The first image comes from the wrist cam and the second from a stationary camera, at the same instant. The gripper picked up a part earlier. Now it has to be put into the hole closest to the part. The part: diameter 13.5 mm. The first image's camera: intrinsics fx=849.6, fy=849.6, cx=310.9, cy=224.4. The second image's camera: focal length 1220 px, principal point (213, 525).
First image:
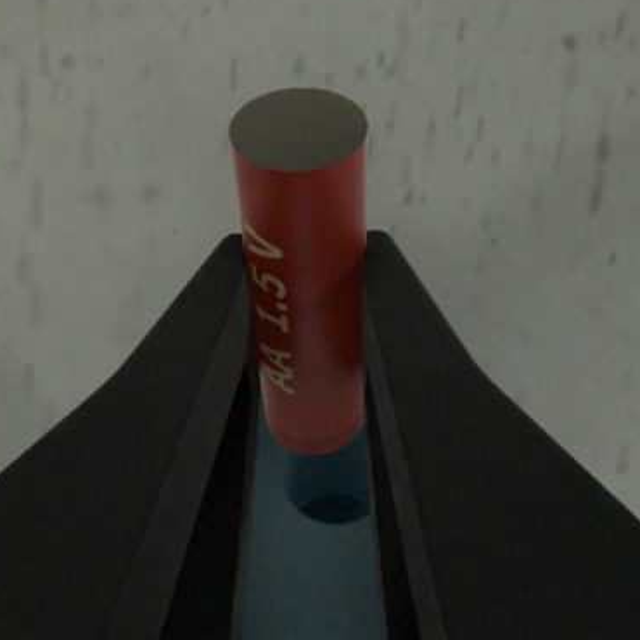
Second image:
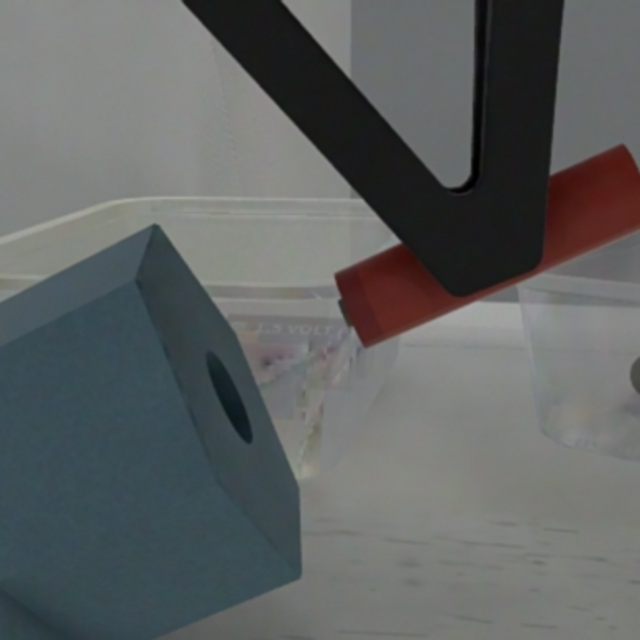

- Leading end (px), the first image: (315, 416)
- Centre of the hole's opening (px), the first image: (335, 472)
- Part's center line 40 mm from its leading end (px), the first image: (302, 198)
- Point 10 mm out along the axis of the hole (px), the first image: (335, 438)
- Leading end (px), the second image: (343, 314)
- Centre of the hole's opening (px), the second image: (229, 396)
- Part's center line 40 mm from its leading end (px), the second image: (578, 210)
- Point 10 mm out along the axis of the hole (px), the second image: (283, 372)
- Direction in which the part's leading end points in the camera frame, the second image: [-0.90, 0.37, 0.24]
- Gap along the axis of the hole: 23 mm
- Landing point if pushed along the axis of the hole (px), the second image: (220, 371)
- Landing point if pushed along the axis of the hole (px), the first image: (319, 496)
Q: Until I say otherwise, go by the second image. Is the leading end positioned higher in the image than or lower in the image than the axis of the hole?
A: Higher
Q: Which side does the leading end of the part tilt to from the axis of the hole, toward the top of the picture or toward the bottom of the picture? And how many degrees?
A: Up, 1 degree
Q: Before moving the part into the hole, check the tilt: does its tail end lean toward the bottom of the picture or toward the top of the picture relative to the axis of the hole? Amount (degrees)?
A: Down, 1 degree
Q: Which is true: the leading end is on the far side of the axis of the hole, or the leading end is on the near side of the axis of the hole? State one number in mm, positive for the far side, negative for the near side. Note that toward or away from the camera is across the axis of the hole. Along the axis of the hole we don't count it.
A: 2
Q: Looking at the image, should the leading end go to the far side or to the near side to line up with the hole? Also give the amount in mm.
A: Near side, 2 mm
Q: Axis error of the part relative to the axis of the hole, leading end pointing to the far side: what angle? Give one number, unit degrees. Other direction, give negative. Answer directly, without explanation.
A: -1
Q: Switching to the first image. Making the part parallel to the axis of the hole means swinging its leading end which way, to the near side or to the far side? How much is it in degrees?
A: Far side, 1 degree
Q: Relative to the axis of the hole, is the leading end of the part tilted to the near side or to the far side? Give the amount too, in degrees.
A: Near side, 1 degree
